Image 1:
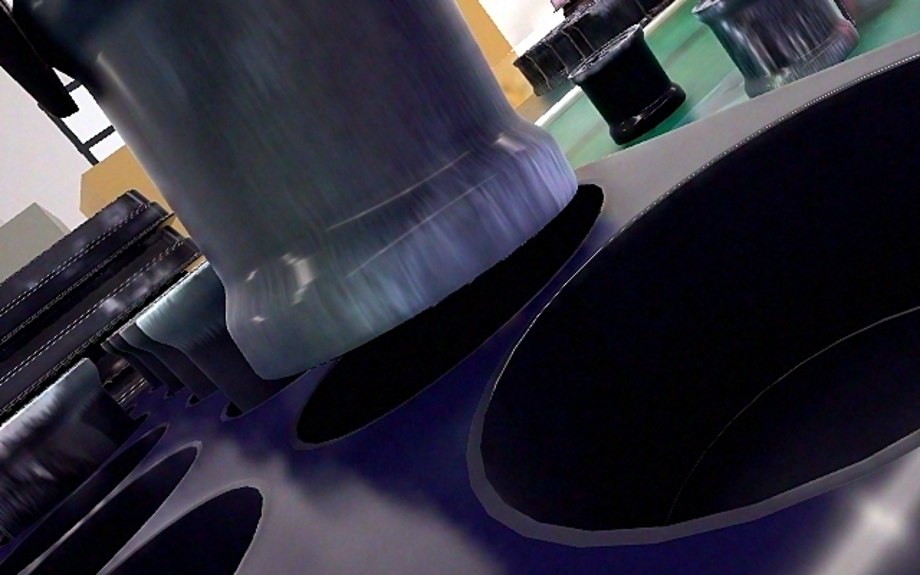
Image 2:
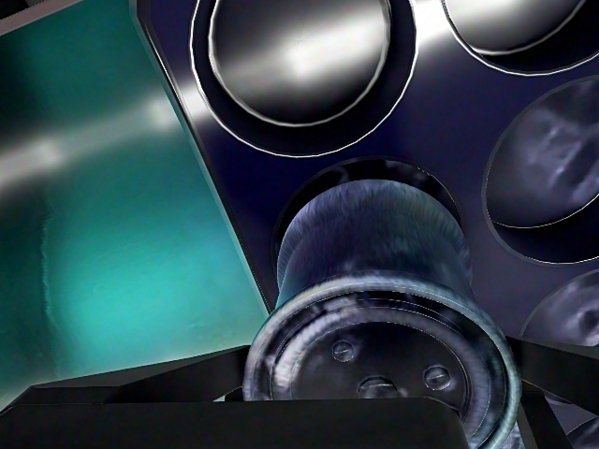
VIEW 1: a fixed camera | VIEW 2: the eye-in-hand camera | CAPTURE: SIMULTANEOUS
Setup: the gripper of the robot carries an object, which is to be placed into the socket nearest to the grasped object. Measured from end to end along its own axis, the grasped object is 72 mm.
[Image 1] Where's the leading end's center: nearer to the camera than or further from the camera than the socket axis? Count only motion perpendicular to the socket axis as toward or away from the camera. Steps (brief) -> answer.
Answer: Image 1: leading end at (418, 276), socket at (445, 305)
Image 2: leading end at (371, 264), socket at (368, 248)
Let g be the gap along the axis, d the offset away from image 1's camera, and s the offset to the right in image 1
s ≈ -0.5 mm
In image 1 it looks 7.6 mm out along the axis: 0.97 g + 0.23 d = 7.6
In image 2 it looks 6.3 mm out along the axis: 0.47 g + 0.82 d - 0.33 s = 6.3
Solving: g = 7.0 mm, d = 3.5 mm
Final answer: further
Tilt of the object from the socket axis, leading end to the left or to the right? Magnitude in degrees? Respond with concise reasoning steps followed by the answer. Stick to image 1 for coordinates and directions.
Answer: Leading end at (418, 276)
50 mm back along its center line: (276, 44)
If it were straight, that would be at (244, 64)
The difference has a component of 37.2 px to the right
At about 5.54 px/mm, that's 37.2 / 5.54 = 6.7 mm
Its rear end leans asin(6.7 / 50) = 8° that way, so its leading end points to the left
Final answer: left, 8°
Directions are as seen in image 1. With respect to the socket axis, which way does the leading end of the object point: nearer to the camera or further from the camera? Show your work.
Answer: If it were straight, the object would be seen about 79° from end-on
It's seen about 81° from end-on
Its rear end leans 81 - 79 = 2° further from the camera, so its leading end points nearer to the camera
Final answer: nearer
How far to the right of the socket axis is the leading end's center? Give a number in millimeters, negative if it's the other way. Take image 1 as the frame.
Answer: -0.5
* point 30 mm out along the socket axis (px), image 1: (344, 181)
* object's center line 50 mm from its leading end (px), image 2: (375, 347)
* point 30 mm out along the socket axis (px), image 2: (382, 287)
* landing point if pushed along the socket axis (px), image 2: (369, 256)
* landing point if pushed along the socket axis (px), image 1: (440, 303)
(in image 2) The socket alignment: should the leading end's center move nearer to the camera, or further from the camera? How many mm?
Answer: nearer, 3.5 mm
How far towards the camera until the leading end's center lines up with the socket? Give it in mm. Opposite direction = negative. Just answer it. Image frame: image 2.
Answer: 3.5
